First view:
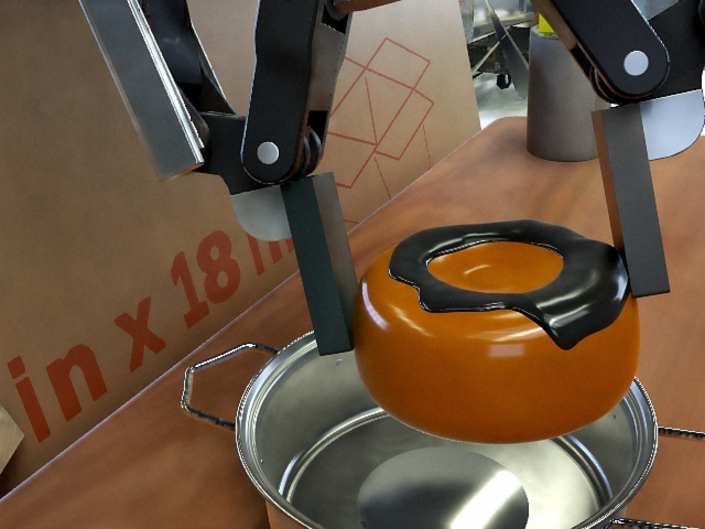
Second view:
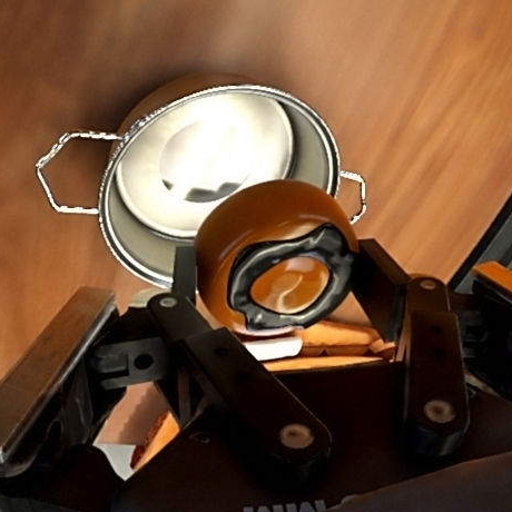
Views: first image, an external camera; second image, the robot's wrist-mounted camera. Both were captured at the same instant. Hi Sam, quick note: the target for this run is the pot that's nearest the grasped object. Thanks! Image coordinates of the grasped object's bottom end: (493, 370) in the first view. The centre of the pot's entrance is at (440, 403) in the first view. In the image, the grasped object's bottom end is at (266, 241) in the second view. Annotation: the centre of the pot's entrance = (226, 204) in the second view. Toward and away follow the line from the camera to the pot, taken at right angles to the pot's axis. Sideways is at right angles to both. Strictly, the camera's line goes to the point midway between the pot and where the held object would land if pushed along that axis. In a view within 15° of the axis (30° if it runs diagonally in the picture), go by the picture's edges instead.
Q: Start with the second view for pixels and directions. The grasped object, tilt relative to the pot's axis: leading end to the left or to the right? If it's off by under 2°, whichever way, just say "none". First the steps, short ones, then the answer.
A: Leading end at (266, 241)
20 mm back along its center line: (283, 276)
If it were straight, that would be at (285, 277)
The difference has a component of 1.1 px to the left
At about 2.88 px/mm, that's 1.1 / 2.88 = 0.4 mm
Its tail end leans asin(0.4 / 20) = 1° that way, so its leading end points to the right
Answer: none
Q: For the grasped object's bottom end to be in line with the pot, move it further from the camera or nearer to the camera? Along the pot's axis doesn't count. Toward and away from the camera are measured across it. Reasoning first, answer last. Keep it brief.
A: The second view: leading end at (266, 241), pot at (226, 204)
The first view: leading end at (493, 370), pot at (440, 403)
Let g be the gap along the axis, d the offset away from the second view's camera, and s the offset to the right in the second view
s ≈ 7.7 mm
In the second view it looks 19.6 mm out along the axis: 0.64 g + 0.77 d - 0.03 s = 19.6
In the first view it looks 7.2 mm out along the axis: 0.8 g - 0.56 d + 0.22 s = 7.2
Solving: g = 15.7 mm, d = 12.7 mm
Answer: nearer
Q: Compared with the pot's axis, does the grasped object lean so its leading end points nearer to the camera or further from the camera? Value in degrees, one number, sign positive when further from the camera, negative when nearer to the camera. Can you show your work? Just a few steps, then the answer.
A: If it were straight, the grasped object would be seen about 46° from end-on
It's seen about 43° from end-on
Its tail end leans 46 - 43 = 3° nearer to the camera, so its leading end points further from the camera
Answer: +3
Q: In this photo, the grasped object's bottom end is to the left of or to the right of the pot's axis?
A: right
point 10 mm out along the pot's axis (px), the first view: (440, 368)
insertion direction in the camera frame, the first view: [0.06, 0.89, 0.45]
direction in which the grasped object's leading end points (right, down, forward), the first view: [0.09, 0.91, 0.41]
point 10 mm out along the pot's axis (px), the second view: (233, 219)
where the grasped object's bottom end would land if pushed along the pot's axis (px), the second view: (254, 217)
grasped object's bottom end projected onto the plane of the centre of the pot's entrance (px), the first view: (492, 427)
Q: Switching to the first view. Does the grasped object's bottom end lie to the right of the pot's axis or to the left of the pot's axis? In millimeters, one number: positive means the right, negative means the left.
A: +12.2
